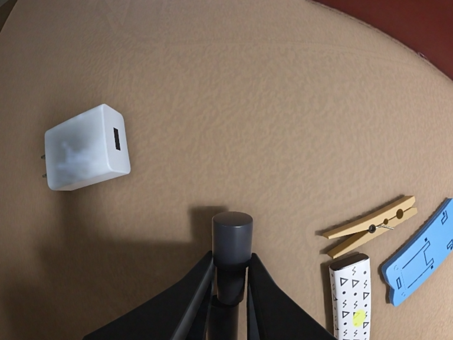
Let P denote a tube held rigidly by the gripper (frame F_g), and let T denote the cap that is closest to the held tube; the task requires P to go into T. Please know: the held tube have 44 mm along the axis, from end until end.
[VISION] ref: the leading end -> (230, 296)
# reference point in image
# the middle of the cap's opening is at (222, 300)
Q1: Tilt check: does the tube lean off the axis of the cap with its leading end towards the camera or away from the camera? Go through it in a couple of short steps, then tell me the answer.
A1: If it were straight, the tube would be seen about 62° from end-on
It's seen about 49° from end-on
Its tail end leans 62 - 49 = 13° towards the camera, so its leading end points away from the camera
Final answer: Away

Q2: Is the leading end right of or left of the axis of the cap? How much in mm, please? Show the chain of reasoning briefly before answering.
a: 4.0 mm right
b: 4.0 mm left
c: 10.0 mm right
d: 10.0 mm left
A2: Leading end at (230, 296), cap at (222, 300)
Gap along the axis ≈ 4.3 mm
Pushed straight in, it lands at (230, 303)
Its miss has a component of 7.8 px right
Scale that way ≈ 1.94 px/mm
Offset = 7.8 / 1.94 = 4.0 mm
Final answer: a
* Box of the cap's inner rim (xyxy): [207, 294, 237, 307]
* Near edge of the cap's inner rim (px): (222, 307)
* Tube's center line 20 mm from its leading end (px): (231, 264)
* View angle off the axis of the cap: 61°
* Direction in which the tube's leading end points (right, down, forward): [-0.02, 0.99, 0.15]
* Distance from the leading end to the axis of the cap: 5.0 mm
